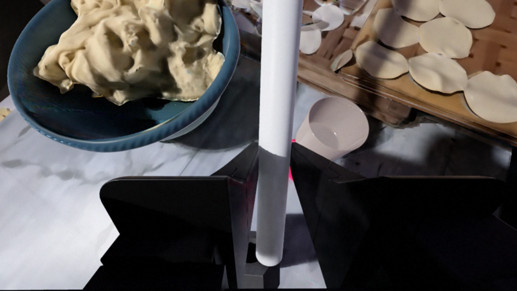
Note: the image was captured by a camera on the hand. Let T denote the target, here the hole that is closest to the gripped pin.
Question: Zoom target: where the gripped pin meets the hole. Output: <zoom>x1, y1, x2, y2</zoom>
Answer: <zoom>190, 131, 350, 291</zoom>
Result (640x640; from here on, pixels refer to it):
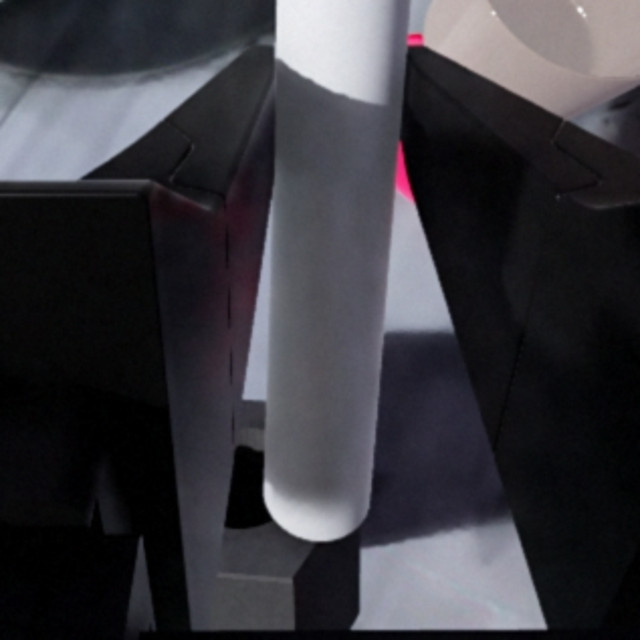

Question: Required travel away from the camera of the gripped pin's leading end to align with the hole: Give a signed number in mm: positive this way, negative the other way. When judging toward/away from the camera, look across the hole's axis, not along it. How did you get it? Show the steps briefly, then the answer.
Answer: Leading end at (316, 491), hole at (243, 474)
Gap along the axis ≈ 1.6 mm
Pushed straight in, it lands at (316, 498)
Its miss has a component of 27.5 px towards the camera
Scale that way ≈ 4.53 px/mm
Offset = 27.5 / 4.53 = 6.1 mm
Answer: 6.1

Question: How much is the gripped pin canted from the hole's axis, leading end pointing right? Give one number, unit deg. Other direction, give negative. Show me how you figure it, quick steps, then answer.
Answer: Leading end at (316, 491)
50 mm back along its center line: (329, 258)
If it were straight, that would be at (312, 257)
The difference has a component of 17.1 px right
At about 5.9 px/mm, that's 17.1 / 5.9 = 2.9 mm
Its back end leans asin(2.9 / 50) = 3° that way, so its leading end points left
Answer: -3

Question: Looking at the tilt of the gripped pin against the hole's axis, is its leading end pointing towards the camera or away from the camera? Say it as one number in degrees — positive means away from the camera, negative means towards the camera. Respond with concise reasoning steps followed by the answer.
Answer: If it were straight, the gripped pin would be seen about 42° from end-on
It's seen about 42° from end-on
Its back end leans 42 - 42 = 0°
Answer: 0

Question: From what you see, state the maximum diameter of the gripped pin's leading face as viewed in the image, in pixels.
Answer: 107 px

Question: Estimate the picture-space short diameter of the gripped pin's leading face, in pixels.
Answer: 93 px

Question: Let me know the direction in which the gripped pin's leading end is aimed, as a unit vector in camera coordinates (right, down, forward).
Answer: [-0.03, 0.96, 0.27]

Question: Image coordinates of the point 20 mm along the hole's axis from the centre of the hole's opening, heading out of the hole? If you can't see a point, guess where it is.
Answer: (239, 390)

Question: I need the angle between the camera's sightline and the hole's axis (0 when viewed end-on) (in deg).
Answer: 43 degrees
